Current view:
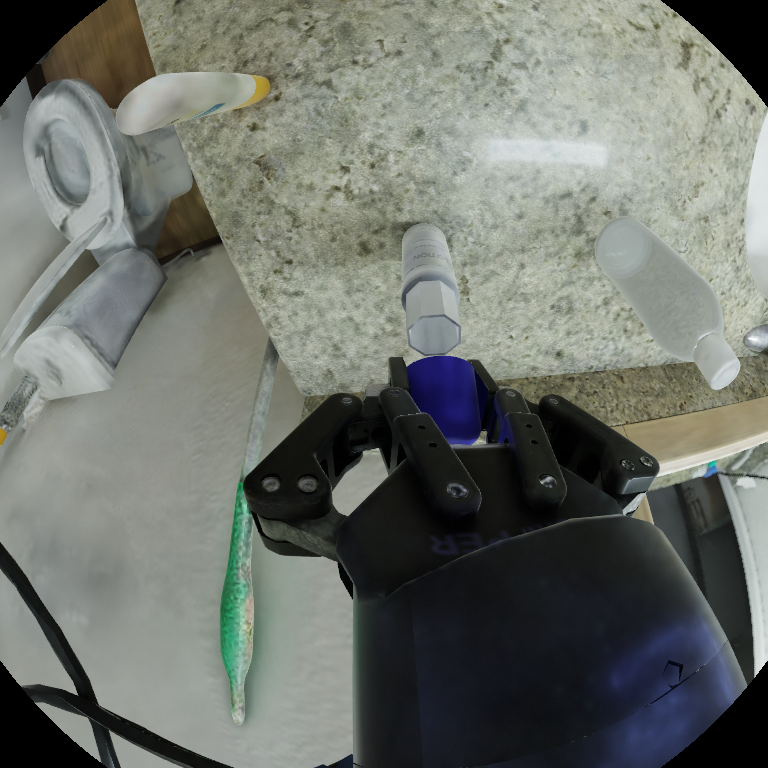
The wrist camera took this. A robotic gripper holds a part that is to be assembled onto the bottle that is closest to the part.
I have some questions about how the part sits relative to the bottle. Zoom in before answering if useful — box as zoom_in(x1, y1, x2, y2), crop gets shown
zoom_in(360, 290, 540, 470)
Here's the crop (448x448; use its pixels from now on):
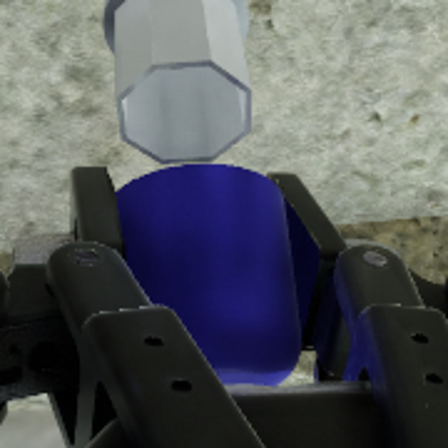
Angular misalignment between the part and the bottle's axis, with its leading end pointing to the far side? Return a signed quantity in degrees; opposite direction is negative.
-13
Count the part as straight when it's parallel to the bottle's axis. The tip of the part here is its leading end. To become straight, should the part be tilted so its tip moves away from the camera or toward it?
It should be tilted so its tip moves away from the camera.
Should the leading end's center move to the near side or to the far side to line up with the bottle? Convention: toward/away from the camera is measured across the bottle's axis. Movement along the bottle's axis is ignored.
Near side
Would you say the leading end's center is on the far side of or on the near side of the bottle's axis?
Far side
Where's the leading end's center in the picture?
(194, 212)
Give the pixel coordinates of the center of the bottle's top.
(184, 115)
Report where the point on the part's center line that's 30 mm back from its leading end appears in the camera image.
(205, 355)
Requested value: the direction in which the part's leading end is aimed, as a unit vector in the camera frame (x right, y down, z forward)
[0.00, -0.88, 0.47]
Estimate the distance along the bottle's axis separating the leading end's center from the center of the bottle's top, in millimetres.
21.4 mm
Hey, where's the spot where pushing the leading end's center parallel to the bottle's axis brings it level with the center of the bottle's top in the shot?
(187, 139)
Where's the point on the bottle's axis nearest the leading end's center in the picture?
(191, 188)
